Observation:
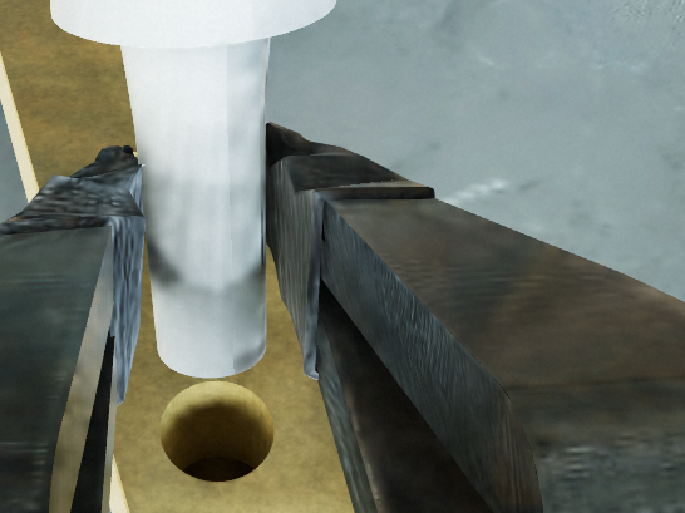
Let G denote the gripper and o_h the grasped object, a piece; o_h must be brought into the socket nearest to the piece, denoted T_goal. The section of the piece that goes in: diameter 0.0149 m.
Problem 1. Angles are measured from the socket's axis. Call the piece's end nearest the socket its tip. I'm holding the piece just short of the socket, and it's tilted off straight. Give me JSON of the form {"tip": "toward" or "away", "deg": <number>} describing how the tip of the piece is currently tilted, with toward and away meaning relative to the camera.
{"tip": "toward", "deg": 21}

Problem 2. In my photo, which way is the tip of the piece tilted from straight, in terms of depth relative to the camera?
Toward the camera

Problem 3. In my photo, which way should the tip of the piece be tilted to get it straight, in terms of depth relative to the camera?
Away from the camera
